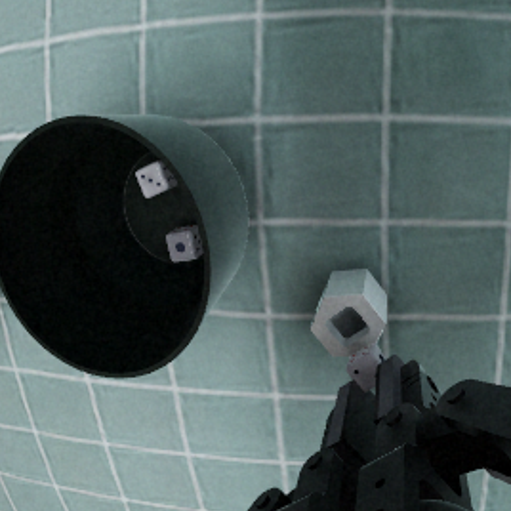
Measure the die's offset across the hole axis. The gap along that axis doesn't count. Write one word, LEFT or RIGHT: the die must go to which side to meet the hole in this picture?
LEFT
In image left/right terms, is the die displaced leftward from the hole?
No
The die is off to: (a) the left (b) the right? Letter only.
b
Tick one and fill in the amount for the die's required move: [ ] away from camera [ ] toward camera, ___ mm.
Toward camera, 10.8 mm
